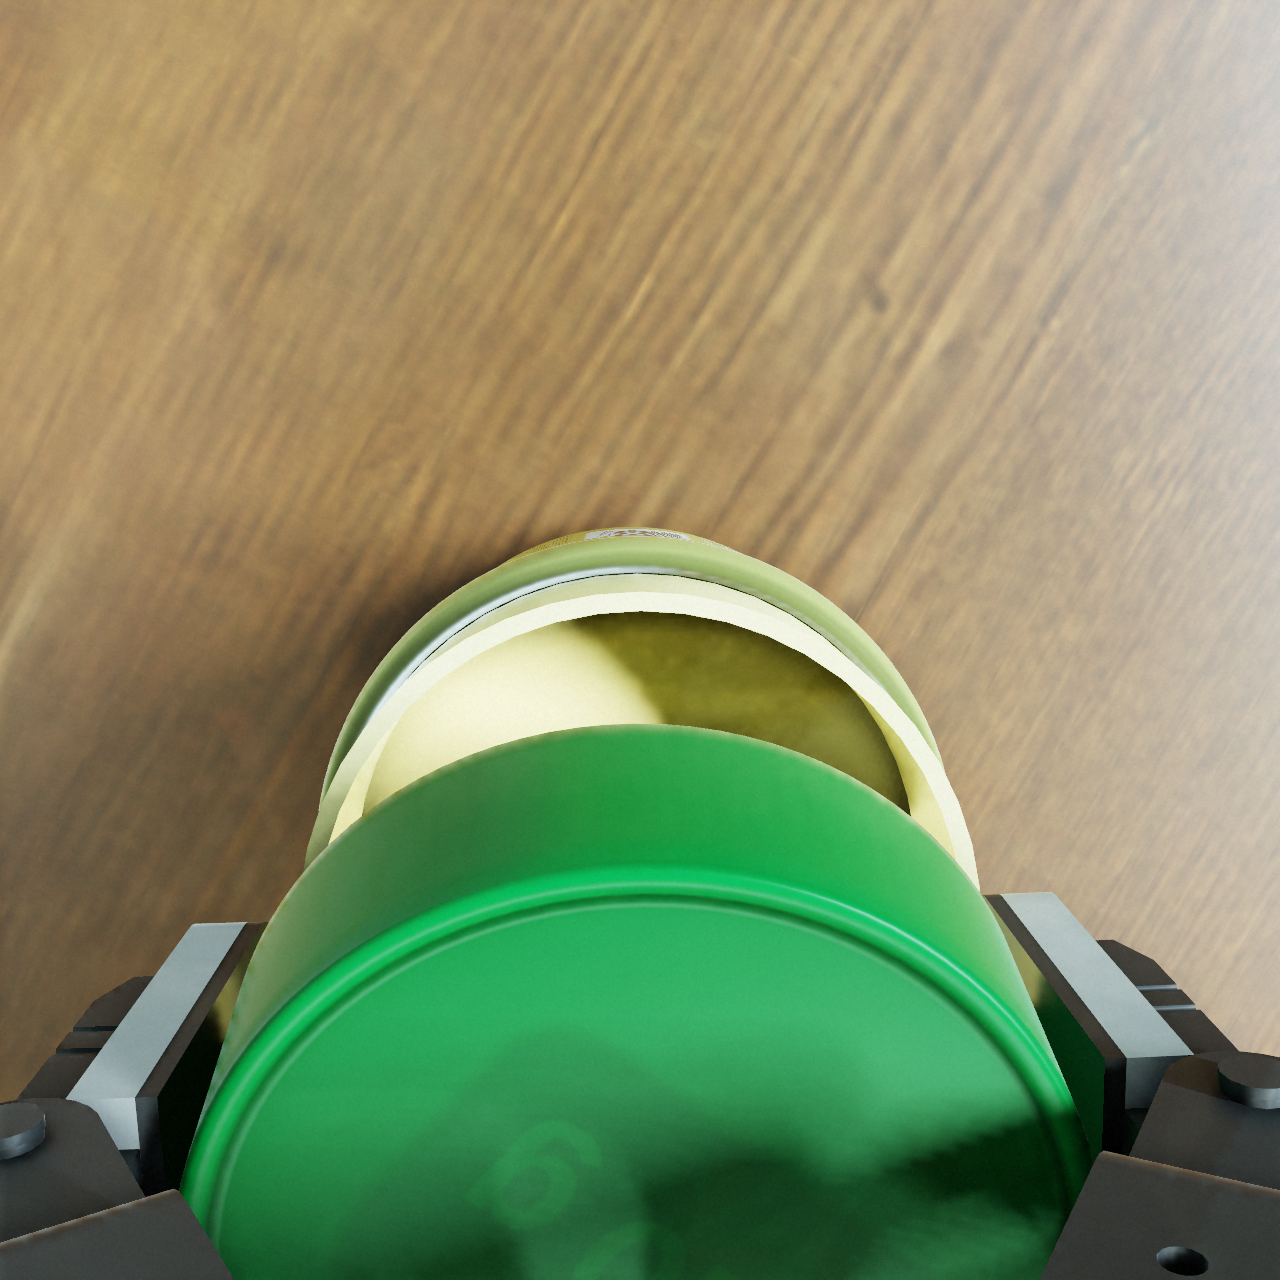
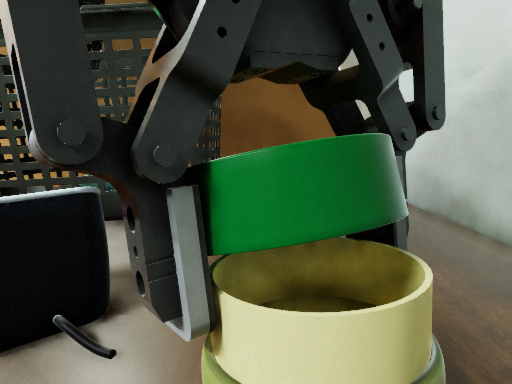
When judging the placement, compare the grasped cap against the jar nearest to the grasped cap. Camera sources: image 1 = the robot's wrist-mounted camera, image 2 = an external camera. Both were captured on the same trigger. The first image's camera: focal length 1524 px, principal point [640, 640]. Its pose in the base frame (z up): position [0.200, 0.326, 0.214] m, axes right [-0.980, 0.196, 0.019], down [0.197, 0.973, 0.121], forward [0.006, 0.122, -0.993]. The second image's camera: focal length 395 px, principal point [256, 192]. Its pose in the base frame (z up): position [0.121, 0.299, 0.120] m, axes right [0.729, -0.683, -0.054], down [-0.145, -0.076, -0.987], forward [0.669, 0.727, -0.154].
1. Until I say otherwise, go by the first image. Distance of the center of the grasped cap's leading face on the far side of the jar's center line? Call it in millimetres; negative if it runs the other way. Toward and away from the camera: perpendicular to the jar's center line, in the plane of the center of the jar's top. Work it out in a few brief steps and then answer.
The first image: leading end at [632, 1092], jar at [640, 931]
The second image: leading end at [291, 231], jar at [314, 265]
Let g be the gap along the axis, d the offset away from the first image's camera, and s the offset to the right in the first image
s ≈ -1.3 mm
In the first image it looks 13.5 mm out along the axis: 0.31 g + 0.95 d + 0.01 s = 13.5
In the second image it looks 10.5 mm out along the axis: 0.94 g + 0.25 d - 0.23 s = 10.5
Solving: g = 7.7 mm, d = 11.7 mm
=> 11.7
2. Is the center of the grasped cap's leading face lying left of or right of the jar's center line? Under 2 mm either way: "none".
none
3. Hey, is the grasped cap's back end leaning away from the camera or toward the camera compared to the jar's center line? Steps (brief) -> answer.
If it were straight, the grasped cap would be seen about 23° from end-on
It's seen about 36° from end-on
Its back end leans 36 - 23 = 13° away from the camera, so its leading end points toward the camera
=> away
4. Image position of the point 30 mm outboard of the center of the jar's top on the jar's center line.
[648, 1064]
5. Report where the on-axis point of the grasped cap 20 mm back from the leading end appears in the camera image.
[640, 1258]
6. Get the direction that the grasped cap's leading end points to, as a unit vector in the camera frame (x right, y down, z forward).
[-0.03, -0.33, 0.94]
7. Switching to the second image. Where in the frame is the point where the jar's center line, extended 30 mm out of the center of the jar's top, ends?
[311, 160]
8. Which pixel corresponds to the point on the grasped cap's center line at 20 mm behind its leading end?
[279, 167]
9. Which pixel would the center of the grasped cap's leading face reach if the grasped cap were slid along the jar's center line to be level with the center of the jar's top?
[292, 255]
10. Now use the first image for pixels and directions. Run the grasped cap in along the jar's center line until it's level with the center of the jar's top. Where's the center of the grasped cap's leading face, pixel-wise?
[631, 1057]
